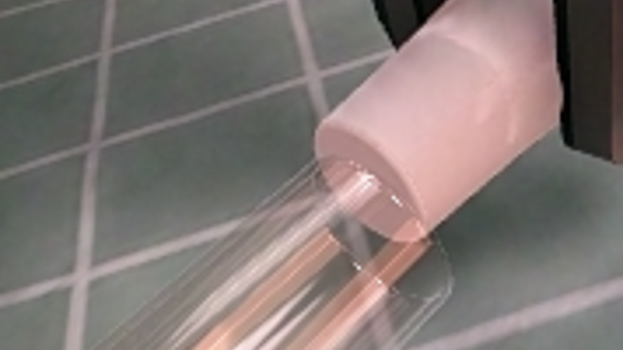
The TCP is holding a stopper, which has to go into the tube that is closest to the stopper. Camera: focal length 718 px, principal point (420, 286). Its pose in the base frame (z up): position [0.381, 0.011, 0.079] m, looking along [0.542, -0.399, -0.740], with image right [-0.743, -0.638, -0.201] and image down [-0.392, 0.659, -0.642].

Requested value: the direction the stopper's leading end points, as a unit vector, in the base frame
[0.00, 1.00, 0.00]
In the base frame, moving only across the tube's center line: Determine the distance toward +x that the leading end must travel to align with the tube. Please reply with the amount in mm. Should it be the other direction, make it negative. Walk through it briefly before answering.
Move toward the bottom of the picture ≈ 4.4 mm, along [-0.72, 0.00, -0.69]
Move further from the camera ≈ 0.0 mm, along [0.69, 0.00, -0.72]
x: 4.4 × -0.72 + 0.0 × 0.69 = -3.2 mm
Answer: -3.2
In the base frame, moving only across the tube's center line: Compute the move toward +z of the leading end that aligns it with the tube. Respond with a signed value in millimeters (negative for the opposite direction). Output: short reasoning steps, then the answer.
Move toward the bottom of the picture ≈ 4.4 mm, along [-0.72, 0.00, -0.69]
Move further from the camera ≈ 0.0 mm, along [0.69, 0.00, -0.72]
z: 4.4 × -0.69 + 0.0 × -0.72 = -3.0 mm
Answer: -3.0
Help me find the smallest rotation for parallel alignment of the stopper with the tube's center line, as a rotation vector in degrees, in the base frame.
[0, 0, 0]
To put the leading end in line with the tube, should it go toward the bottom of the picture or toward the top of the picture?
Down
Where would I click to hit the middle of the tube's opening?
(379, 232)
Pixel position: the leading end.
(365, 187)
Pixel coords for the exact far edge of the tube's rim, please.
(354, 252)
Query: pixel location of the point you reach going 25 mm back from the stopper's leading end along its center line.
(505, 60)
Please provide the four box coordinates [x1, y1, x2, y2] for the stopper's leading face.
[310, 122, 424, 246]
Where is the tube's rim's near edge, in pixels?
(410, 206)
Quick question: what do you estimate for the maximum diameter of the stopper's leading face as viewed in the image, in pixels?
154 px
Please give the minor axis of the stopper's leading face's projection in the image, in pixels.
67 px
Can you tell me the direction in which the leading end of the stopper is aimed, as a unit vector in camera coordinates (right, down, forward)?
[-0.64, 0.66, -0.40]
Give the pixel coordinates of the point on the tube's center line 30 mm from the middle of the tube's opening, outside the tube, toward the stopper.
(542, 76)
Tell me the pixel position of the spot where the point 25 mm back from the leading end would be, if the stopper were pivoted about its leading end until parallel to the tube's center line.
(506, 60)
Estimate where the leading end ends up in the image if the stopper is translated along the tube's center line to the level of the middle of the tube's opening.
(350, 201)
